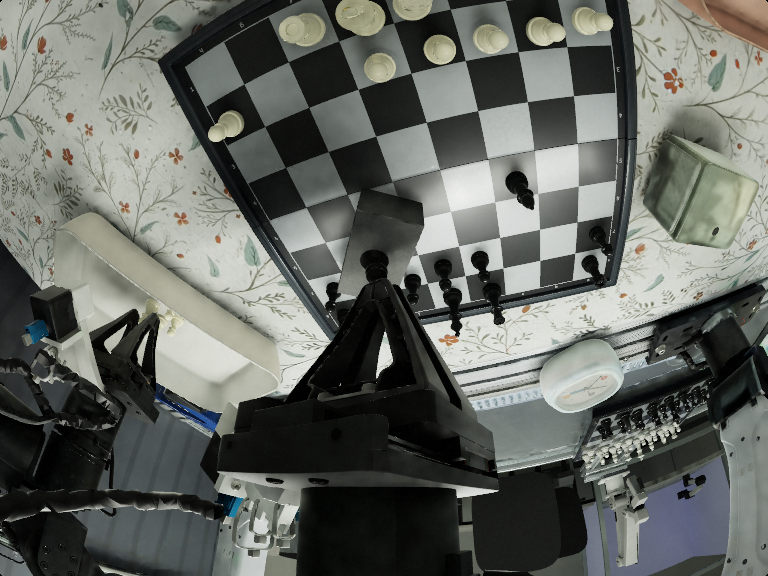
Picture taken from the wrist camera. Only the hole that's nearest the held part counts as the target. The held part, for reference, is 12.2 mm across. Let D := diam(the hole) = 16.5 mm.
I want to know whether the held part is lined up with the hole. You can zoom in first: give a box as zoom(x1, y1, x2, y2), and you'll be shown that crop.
zoom(300, 210, 400, 310)
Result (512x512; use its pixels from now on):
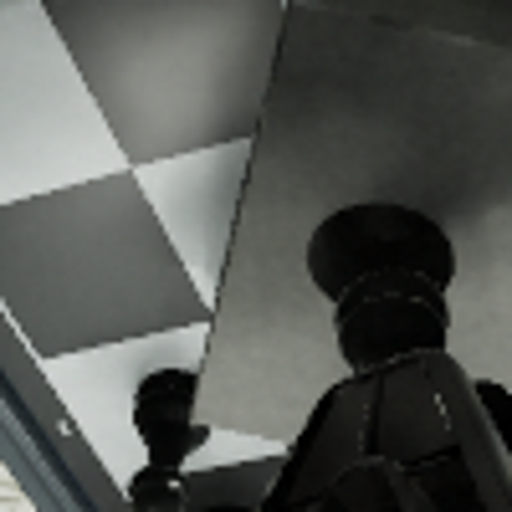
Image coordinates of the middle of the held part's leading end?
(391, 308)
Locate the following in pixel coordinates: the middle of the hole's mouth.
(380, 261)
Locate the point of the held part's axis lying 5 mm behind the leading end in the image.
(392, 342)
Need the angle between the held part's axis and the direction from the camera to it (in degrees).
45
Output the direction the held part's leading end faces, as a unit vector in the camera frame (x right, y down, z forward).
[-0.04, -0.74, 0.67]
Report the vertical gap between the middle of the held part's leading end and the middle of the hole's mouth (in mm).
8
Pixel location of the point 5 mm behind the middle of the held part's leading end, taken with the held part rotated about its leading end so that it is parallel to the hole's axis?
(388, 339)
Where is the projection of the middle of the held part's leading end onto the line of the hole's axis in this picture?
(375, 307)
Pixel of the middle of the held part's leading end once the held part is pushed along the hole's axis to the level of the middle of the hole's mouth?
(396, 263)
